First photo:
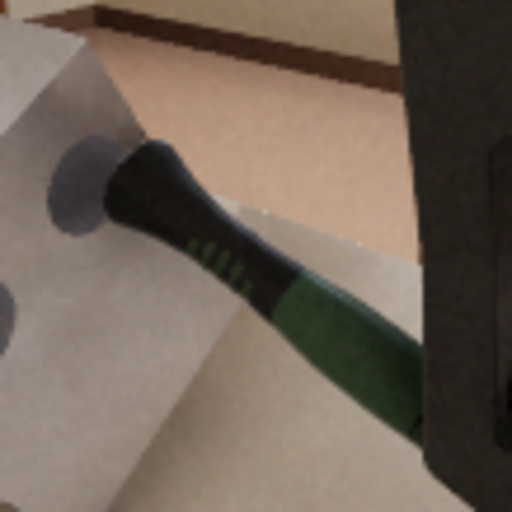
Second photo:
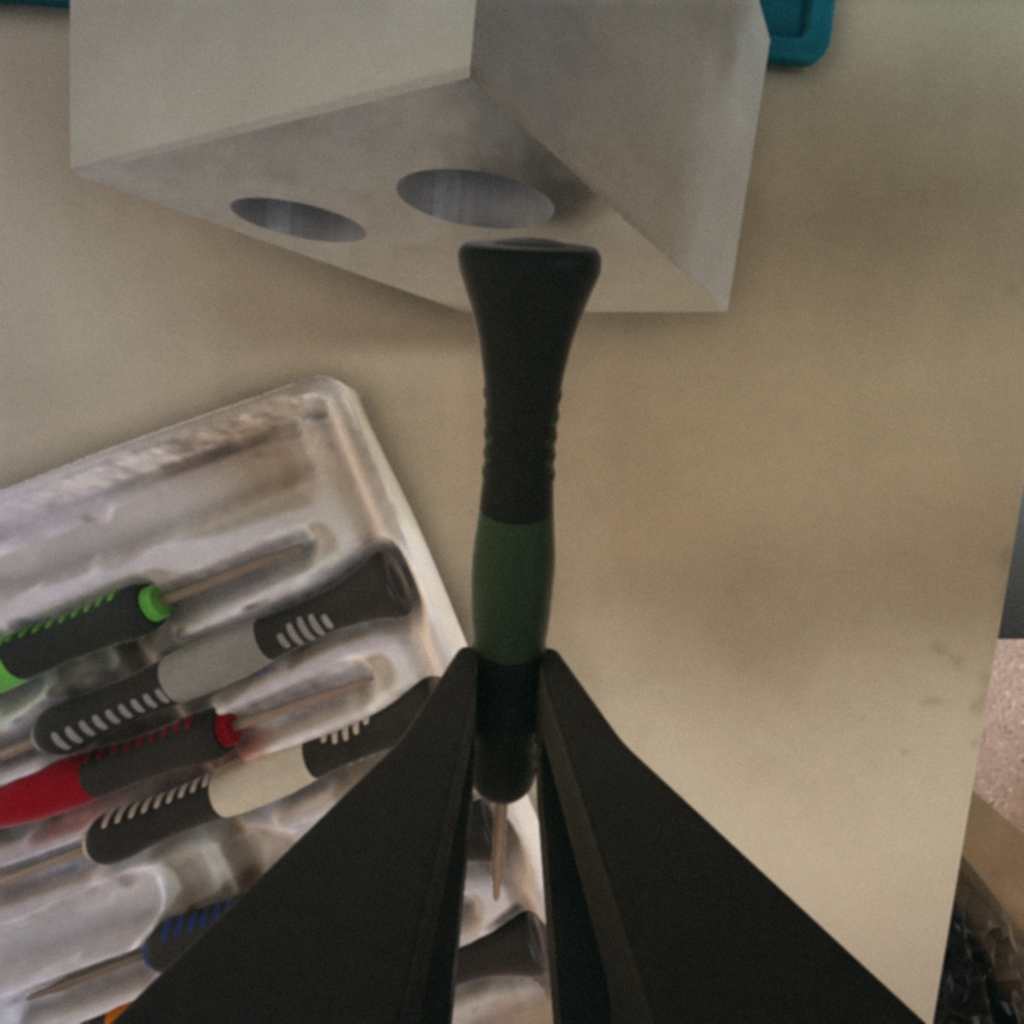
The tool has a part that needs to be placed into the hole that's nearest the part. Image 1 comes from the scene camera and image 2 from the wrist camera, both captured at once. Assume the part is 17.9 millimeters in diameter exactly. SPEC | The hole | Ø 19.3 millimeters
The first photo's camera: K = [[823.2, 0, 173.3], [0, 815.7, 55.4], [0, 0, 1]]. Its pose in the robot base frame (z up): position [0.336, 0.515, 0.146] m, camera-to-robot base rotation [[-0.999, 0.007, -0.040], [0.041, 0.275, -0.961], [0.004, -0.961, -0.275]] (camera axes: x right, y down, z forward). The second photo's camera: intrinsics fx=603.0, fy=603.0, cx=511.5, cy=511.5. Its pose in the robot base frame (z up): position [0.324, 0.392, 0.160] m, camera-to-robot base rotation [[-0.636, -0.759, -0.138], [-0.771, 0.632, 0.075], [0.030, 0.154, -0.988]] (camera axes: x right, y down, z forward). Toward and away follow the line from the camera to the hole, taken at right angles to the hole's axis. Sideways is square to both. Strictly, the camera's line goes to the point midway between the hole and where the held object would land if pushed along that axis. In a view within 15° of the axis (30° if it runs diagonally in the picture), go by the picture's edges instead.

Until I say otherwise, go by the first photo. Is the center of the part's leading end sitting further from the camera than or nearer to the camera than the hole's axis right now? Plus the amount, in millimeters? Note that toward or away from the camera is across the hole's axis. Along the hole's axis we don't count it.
5 mm further
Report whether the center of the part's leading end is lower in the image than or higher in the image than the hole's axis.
Higher
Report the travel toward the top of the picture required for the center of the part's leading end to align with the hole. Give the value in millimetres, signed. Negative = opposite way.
-5
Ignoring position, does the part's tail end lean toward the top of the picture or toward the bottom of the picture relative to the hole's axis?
Down
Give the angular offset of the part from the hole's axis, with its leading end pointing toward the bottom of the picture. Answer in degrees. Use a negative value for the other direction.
-13
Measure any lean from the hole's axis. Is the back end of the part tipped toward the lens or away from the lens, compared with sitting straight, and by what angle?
Away from the lens, 14°
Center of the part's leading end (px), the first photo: (130, 174)
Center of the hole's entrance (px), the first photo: (89, 185)
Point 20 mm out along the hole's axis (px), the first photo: (168, 220)
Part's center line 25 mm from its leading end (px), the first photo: (234, 254)
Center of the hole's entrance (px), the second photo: (476, 202)
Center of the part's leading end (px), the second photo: (530, 237)
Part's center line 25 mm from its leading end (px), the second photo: (520, 430)
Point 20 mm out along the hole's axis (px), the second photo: (460, 368)
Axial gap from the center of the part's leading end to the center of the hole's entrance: 3 mm
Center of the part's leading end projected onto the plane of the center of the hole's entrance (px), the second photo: (533, 207)
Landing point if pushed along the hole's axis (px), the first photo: (117, 169)
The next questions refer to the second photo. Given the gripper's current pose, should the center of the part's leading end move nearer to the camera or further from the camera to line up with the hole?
Further
